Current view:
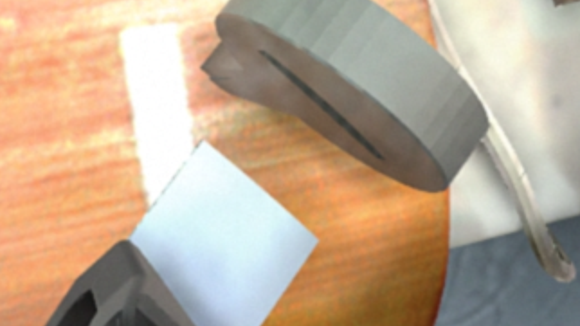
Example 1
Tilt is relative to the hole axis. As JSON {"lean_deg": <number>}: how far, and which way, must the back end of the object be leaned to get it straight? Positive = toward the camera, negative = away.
{"lean_deg": -4}
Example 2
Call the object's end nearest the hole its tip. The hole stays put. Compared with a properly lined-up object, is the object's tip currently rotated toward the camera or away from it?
The tip is rotated 4° away from the camera.
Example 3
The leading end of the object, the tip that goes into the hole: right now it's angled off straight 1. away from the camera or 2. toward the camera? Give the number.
1
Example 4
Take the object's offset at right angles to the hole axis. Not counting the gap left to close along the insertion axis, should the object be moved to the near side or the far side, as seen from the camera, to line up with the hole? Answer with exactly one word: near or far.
far
